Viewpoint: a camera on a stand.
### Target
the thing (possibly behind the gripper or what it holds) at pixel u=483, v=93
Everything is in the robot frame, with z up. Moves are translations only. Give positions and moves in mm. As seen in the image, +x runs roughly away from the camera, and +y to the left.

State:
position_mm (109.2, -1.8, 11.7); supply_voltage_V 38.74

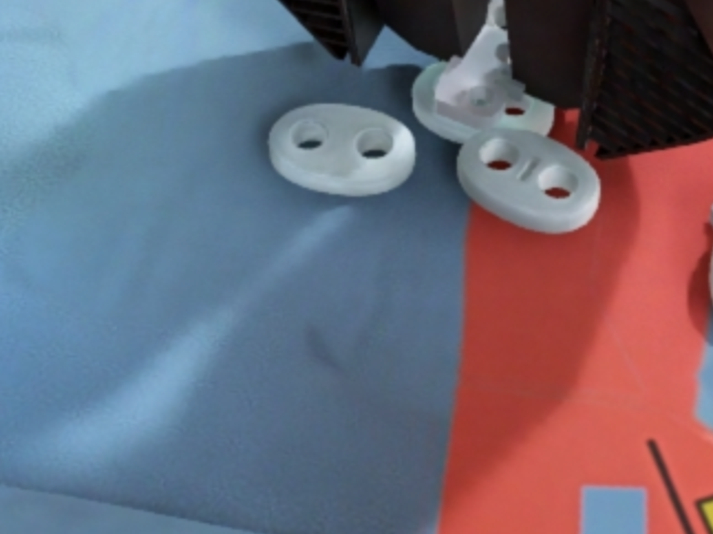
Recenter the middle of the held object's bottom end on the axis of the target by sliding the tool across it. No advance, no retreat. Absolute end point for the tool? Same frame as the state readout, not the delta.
(109.1, -1.4, 11.7)
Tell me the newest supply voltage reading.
38.74 V
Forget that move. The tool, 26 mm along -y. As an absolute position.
(109.2, -27.8, 11.7)
